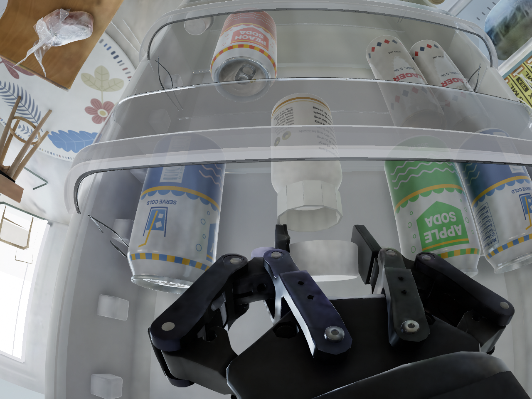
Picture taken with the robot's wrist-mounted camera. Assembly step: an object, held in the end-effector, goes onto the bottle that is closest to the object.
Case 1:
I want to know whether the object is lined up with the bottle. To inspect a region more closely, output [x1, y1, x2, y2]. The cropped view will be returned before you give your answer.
[220, 150, 380, 310]
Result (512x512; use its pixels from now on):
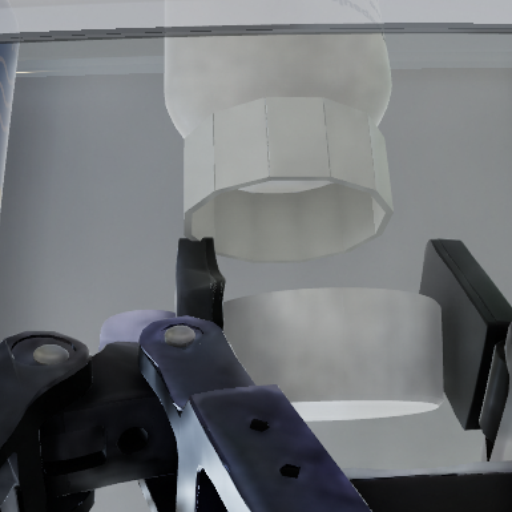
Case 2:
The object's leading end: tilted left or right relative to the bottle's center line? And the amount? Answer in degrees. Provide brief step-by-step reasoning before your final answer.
Leading end at x=323, y=313
10 mm back along its center line: x=324, y=366
If it were straight, that would be at x=326, y=365
The difference has a component of 1.6 px left
At about 5.4 px/mm, that's 1.6 / 5.4 = 0.3 mm
Its tail end leans asin(0.3 / 10) = 2° that way, so its leading end points right
Answer: right, 2°
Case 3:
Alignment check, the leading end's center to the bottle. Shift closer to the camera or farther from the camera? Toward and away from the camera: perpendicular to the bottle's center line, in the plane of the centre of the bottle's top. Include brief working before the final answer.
Leading end at x=323, y=313, bottle at x=287, y=225
Gap along the axis ≈ 12.6 mm
Pushed straight on, it lands at x=319, y=251
Its miss has a component of 28.5 px farther from the camera
Scale that way ≈ 2.07 px/mm
Offset = 28.5 / 2.07 = 13.8 mm
Answer: closer
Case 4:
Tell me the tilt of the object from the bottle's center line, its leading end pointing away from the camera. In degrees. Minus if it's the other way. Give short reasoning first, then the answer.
Leading end at x=323, y=313
10 mm back along its center line: x=324, y=366
If it were straight, that would be at x=326, y=365
The difference has a component of 1.5 px farther from the camera
At about 1.33 px/mm, that's 1.5 / 1.33 = 1.1 mm
Its tail end leans asin(1.1 / 10) = 6° that way, so its leading end points closer to the camera
Answer: -6
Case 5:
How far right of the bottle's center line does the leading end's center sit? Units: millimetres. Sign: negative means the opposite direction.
+5.8
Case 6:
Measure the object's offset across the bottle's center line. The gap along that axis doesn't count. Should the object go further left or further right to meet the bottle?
left
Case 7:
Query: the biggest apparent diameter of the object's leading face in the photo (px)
234 px
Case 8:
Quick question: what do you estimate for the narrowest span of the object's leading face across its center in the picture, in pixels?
47 px
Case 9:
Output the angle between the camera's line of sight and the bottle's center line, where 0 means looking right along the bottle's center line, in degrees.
66°
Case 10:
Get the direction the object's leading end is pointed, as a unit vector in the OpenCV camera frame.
[0.03, -0.93, 0.37]
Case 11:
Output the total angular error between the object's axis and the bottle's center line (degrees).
7°
